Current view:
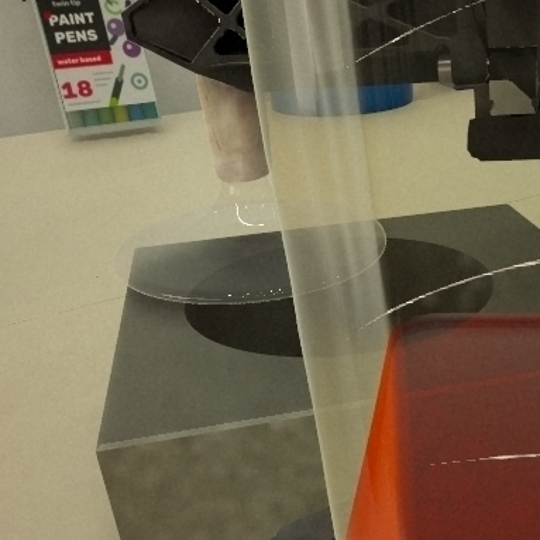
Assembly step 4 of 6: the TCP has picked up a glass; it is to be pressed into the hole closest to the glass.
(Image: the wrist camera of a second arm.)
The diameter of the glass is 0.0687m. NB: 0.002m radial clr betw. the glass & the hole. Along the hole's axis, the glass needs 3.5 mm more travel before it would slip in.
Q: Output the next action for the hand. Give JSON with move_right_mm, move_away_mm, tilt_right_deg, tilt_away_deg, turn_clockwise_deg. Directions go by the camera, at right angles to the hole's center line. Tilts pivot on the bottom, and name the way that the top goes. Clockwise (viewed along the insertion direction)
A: {"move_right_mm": 20.0, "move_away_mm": -24.4, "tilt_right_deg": -1, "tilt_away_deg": 2, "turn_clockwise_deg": 0}
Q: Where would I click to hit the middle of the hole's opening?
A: (341, 287)
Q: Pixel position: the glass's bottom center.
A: (254, 248)
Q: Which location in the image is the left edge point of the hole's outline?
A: (184, 304)
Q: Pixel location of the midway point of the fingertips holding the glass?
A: (148, 19)
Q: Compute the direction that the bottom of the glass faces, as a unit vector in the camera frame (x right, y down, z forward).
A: [0.02, 0.87, 0.49]
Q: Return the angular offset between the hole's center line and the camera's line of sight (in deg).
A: 68 deg
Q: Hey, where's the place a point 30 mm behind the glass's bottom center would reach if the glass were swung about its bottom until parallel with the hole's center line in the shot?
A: (236, 131)
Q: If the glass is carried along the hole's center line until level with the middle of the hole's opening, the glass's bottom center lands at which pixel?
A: (256, 261)
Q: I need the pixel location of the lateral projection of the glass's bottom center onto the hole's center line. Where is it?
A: (339, 273)
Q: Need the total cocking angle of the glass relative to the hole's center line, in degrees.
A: 2 deg
